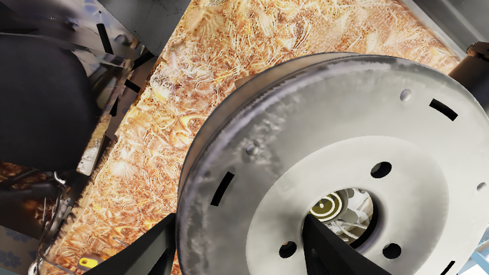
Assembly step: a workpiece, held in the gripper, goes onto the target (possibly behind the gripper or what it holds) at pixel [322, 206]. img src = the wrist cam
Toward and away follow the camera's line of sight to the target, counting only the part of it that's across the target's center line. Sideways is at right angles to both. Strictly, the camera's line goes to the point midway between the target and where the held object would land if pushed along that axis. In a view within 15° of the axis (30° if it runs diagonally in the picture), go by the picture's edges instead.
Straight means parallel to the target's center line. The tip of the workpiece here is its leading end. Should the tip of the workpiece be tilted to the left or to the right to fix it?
The tip should be tilted to the right.
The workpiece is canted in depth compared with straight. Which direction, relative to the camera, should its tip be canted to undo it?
Toward the camera
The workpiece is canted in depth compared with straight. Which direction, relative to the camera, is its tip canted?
Away from the camera
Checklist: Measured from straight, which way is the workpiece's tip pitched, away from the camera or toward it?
The tip is pitched 2° away from the camera.
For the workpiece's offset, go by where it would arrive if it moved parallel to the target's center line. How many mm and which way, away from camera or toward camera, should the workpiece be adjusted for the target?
22 mm away from the camera.
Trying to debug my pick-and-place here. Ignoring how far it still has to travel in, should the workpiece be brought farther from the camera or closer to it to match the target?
Farther
